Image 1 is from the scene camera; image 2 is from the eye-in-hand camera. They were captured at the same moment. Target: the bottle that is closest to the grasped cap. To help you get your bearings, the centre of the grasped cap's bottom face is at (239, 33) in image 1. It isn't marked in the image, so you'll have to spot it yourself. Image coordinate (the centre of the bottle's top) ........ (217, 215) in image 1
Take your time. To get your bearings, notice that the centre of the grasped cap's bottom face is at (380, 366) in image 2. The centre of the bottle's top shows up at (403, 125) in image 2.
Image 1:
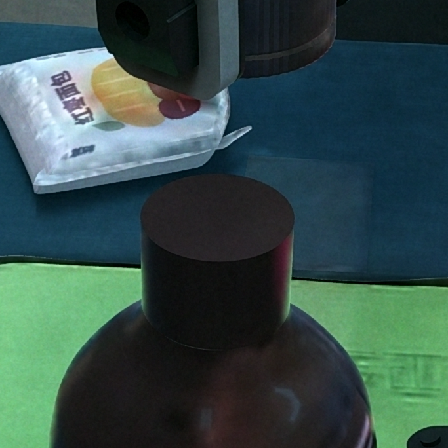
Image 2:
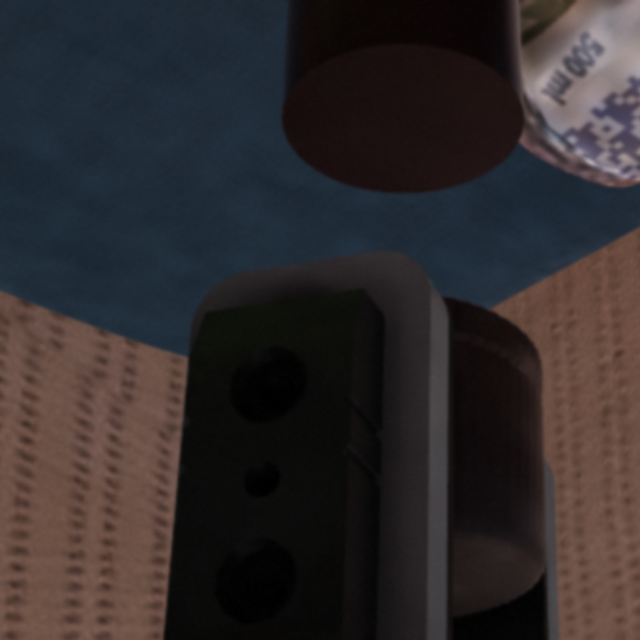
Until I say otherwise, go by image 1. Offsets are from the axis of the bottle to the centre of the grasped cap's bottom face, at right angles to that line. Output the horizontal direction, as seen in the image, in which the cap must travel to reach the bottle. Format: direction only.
left

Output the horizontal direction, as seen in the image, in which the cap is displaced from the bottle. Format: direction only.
right

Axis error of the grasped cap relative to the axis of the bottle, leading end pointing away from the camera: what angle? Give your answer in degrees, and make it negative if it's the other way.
1

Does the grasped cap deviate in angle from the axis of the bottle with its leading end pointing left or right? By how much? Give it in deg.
0°

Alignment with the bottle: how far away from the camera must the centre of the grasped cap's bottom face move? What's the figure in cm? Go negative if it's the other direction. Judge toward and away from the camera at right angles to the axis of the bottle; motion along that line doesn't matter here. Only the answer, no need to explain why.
-0.5

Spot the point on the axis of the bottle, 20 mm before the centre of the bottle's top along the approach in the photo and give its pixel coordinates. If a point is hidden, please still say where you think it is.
(217, 120)

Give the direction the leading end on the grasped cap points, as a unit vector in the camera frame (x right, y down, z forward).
[0.00, 0.81, 0.59]

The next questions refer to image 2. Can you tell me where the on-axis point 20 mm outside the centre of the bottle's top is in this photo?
(402, 275)

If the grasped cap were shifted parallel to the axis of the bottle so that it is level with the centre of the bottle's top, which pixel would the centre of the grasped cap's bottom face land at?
(384, 92)

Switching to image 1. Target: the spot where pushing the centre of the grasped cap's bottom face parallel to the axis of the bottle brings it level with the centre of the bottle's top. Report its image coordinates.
(237, 199)
